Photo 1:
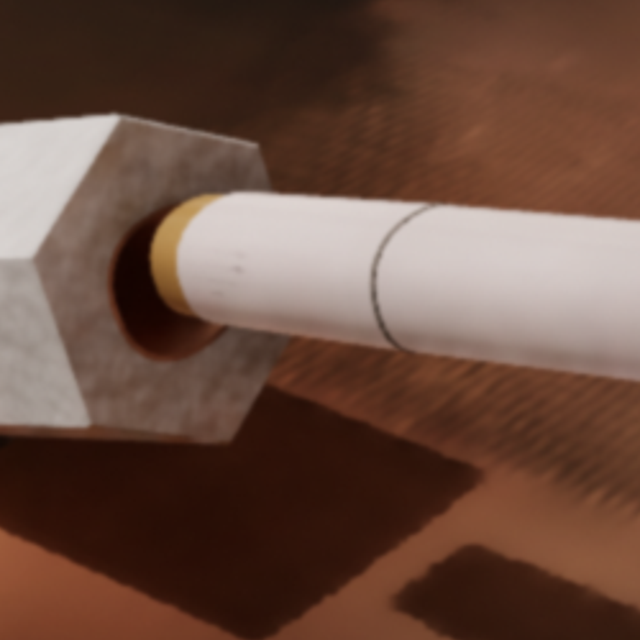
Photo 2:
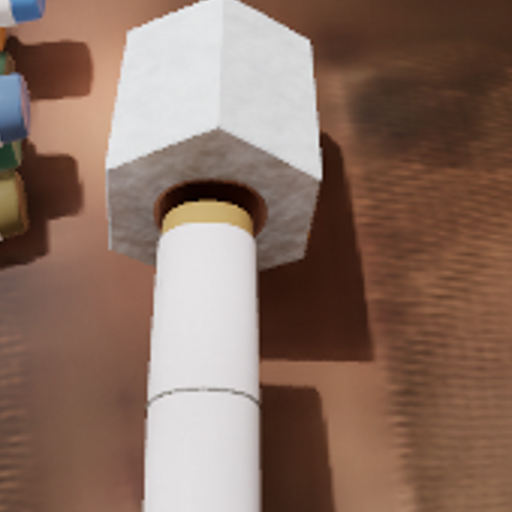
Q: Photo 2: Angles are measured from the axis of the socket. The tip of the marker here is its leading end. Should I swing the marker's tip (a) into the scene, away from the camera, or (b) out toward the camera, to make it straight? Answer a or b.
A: a
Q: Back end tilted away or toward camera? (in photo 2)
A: away
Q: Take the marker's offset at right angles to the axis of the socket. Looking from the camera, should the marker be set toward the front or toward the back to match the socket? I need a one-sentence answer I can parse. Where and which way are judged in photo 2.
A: It should be set toward the back.
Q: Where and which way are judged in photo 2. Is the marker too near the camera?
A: Yes
